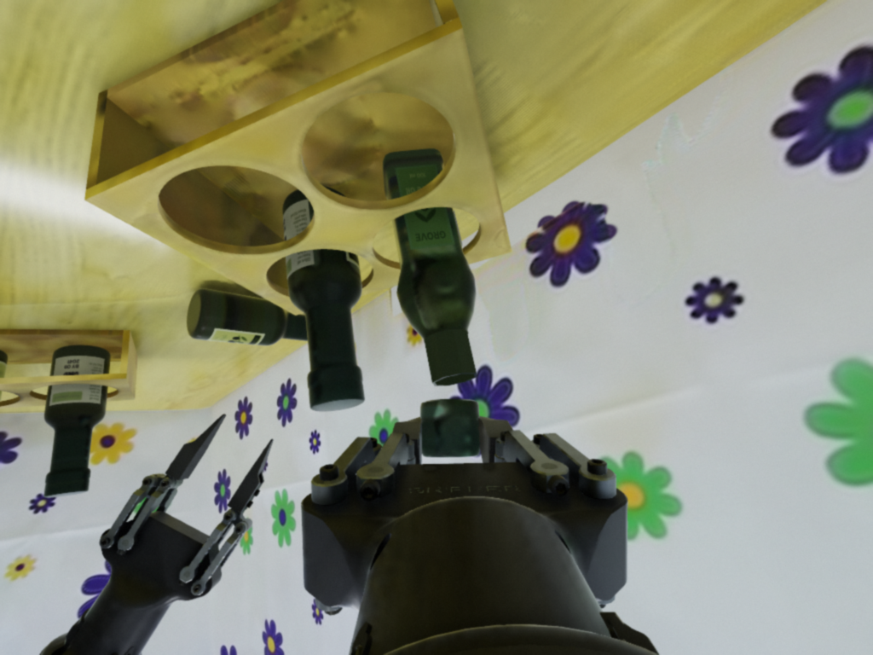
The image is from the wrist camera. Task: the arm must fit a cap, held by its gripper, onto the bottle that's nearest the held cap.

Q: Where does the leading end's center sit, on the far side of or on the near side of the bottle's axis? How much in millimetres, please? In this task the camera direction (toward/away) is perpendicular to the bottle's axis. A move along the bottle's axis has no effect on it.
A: Unclear from this view: somewhere between 4.0 mm to the near side and 8.0 mm to the far side. I'd look again from closer, or from another side.

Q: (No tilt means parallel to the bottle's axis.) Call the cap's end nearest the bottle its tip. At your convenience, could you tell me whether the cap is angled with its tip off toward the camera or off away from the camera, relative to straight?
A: Toward

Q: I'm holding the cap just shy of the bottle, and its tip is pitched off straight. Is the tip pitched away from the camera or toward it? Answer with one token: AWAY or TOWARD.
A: TOWARD

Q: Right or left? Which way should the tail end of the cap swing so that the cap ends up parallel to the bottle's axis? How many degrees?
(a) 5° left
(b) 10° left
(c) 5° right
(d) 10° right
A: d

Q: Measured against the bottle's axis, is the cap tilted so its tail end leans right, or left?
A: Left

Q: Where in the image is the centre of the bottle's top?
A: (455, 379)

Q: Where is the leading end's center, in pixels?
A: (449, 401)

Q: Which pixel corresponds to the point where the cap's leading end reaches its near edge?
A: (448, 398)

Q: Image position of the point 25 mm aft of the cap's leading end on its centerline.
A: (450, 449)

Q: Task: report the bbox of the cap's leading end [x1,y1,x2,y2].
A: [421, 398, 478, 403]

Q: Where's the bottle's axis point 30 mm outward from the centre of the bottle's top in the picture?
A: (466, 434)

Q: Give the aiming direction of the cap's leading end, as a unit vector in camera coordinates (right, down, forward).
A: [-0.02, -0.96, 0.27]

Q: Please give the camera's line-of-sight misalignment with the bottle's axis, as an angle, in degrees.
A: 78°

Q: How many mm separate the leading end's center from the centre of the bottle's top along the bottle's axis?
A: 10.8 mm

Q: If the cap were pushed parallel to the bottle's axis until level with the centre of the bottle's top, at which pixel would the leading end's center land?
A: (445, 382)
